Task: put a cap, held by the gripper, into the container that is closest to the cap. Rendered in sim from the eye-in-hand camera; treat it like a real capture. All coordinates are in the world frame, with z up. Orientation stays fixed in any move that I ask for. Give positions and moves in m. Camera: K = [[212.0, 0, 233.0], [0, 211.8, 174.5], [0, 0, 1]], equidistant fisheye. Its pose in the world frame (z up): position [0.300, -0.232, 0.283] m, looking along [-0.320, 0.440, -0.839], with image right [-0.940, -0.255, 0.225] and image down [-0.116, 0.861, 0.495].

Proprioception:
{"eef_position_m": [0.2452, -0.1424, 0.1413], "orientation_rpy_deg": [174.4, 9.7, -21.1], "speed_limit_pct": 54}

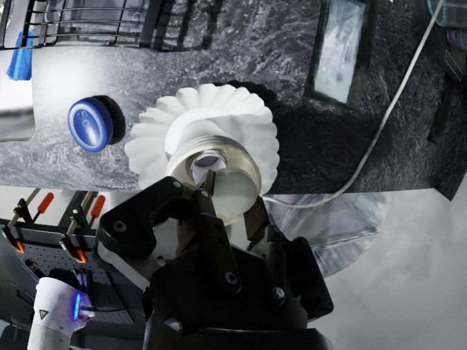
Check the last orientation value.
[174.4, 9.7, -21.1]

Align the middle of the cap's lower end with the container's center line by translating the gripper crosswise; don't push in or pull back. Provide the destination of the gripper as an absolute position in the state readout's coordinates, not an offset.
[0.2564, -0.1349, 0.1413]

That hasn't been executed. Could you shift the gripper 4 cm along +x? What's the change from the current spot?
[0.0400, 0.0000, 0.0000]
